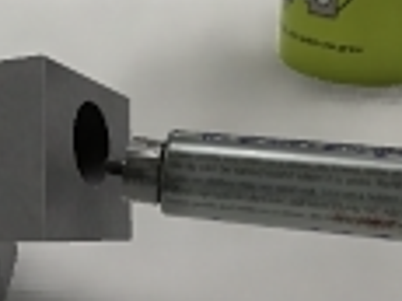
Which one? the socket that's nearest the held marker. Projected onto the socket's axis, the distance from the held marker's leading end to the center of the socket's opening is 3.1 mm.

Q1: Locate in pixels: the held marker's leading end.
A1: [103, 165]
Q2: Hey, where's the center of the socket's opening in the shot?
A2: [92, 144]
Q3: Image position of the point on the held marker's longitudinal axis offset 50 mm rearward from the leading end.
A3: [346, 188]
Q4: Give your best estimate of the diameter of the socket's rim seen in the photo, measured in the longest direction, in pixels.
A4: 86 px
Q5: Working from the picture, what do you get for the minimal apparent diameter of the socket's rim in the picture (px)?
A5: 36 px
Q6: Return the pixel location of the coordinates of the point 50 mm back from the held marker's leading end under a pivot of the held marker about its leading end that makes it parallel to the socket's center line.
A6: [351, 150]
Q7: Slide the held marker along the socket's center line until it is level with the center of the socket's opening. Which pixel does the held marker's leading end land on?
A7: [90, 165]
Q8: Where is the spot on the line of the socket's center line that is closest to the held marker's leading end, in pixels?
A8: [105, 143]
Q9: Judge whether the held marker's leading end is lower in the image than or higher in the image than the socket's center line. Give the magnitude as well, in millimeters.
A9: Lower, 5 mm
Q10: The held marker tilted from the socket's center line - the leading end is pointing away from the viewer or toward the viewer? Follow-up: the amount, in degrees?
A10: Toward, 14 degrees
